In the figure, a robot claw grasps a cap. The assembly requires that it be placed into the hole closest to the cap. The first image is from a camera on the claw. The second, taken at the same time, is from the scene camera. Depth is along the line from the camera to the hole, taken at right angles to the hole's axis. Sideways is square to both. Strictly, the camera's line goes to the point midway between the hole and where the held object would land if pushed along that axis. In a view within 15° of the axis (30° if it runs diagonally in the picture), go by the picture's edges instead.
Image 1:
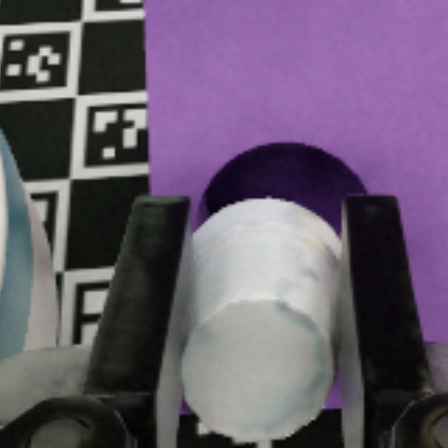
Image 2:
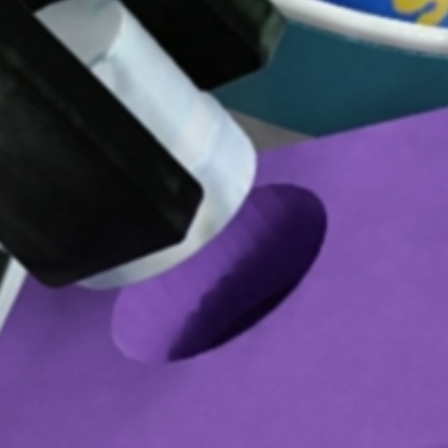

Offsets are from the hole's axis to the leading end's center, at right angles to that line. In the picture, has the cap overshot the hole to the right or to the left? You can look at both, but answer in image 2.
It has overshot to the left.
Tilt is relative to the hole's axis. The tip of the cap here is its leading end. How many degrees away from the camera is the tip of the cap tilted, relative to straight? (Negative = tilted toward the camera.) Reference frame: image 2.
2°
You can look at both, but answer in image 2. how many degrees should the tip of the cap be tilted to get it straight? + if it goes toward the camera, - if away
+2°
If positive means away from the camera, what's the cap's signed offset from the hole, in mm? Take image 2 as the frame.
+4.9 mm
